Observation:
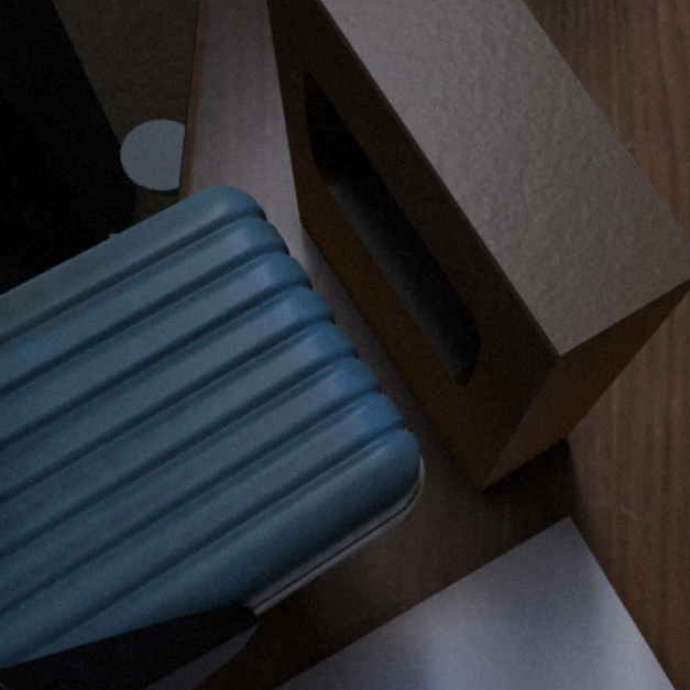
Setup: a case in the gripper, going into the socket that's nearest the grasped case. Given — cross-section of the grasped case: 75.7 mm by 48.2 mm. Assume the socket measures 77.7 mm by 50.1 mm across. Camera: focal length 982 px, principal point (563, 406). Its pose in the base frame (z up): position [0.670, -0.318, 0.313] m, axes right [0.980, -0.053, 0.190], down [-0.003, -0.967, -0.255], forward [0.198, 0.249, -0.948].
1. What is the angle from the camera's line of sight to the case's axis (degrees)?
83°

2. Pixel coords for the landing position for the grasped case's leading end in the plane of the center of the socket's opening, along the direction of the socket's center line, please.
(446, 289)

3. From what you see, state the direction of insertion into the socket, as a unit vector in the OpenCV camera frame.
[0.81, -0.50, 0.30]

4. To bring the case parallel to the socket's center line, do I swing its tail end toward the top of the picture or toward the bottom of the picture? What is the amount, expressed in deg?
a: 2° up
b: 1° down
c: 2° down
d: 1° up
a

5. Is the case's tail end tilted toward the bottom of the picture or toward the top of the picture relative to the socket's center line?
down

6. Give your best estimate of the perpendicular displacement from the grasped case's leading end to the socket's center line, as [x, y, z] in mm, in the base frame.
[-12.1, 20.1, -19.1]

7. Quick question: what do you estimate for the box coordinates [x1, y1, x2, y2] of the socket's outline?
[298, 53, 486, 398]

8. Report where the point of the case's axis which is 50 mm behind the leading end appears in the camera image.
(133, 470)

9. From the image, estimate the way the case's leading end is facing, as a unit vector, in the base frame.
[0.84, 0.53, 0.04]

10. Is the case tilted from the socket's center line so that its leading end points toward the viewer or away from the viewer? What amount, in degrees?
toward, 2°

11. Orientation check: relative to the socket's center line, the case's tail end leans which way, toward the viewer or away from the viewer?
away

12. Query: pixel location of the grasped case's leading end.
(347, 343)

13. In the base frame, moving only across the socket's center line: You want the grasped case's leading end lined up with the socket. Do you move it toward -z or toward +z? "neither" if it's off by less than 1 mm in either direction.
-z

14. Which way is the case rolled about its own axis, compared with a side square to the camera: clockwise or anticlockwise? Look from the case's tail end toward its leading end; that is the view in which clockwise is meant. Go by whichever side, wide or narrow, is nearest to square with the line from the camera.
anticlockwise

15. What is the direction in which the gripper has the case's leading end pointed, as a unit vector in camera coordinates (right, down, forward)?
[0.81, -0.53, 0.26]

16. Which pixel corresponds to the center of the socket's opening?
(388, 239)

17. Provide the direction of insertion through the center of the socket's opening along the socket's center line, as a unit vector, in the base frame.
[0.86, 0.52, 0.00]

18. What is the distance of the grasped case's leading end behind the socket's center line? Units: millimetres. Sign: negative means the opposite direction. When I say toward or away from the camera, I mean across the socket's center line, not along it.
-26

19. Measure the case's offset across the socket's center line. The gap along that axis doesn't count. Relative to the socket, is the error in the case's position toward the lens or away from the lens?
Toward the lens

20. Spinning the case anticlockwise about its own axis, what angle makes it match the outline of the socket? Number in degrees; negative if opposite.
1

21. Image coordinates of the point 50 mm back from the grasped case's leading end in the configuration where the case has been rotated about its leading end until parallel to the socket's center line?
(128, 464)
